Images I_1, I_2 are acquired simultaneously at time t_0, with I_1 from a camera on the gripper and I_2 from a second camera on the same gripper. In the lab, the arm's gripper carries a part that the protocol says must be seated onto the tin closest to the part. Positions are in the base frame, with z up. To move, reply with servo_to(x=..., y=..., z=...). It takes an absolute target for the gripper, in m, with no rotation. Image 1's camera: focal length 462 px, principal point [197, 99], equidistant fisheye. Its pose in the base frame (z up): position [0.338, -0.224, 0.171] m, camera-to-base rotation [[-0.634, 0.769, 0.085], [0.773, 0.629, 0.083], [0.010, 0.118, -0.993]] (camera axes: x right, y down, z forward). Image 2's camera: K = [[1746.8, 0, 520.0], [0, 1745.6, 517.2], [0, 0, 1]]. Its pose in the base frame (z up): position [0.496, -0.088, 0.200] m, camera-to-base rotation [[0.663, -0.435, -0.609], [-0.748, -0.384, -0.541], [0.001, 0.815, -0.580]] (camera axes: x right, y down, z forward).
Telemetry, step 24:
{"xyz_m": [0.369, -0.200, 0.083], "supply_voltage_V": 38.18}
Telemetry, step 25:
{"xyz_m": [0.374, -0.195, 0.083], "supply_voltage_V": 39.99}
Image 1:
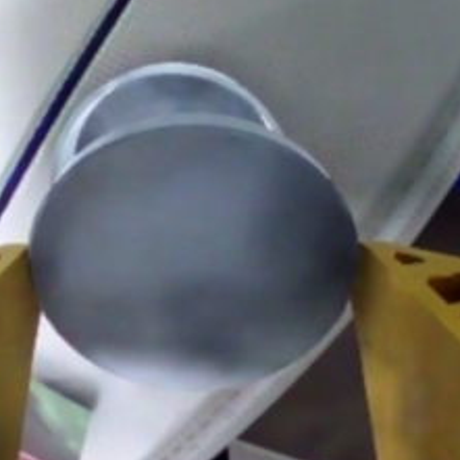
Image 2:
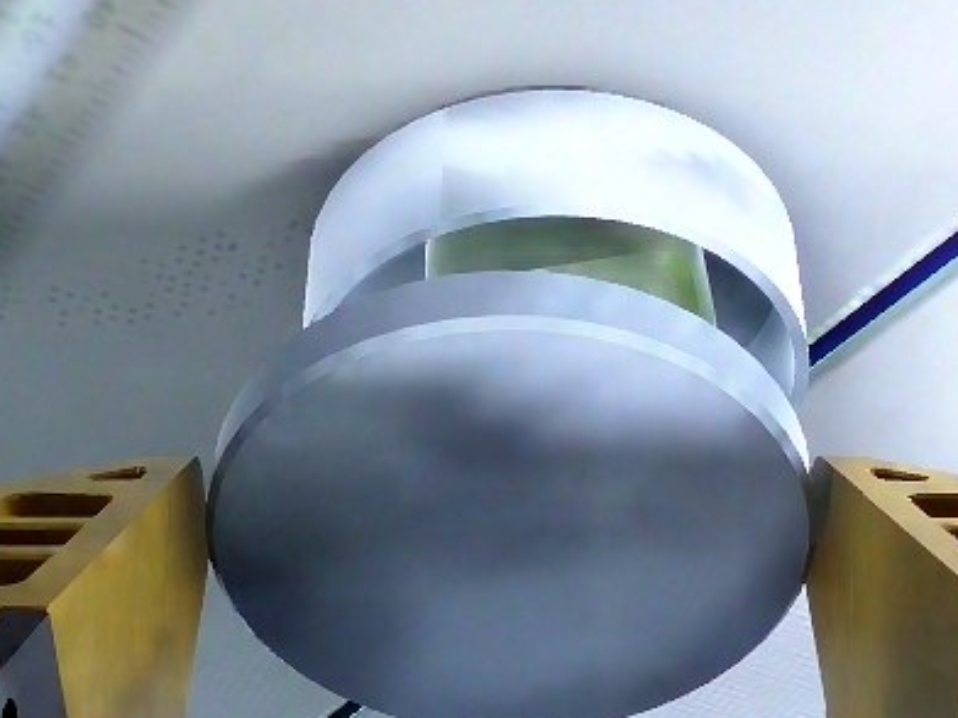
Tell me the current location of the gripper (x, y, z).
[0.374, -0.195, 0.083]
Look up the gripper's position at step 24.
[0.369, -0.200, 0.083]
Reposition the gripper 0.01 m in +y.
servo_to(x=0.374, y=-0.185, z=0.083)
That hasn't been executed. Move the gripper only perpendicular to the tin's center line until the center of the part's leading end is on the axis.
servo_to(x=0.371, y=-0.205, z=0.083)
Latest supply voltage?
39.99 V
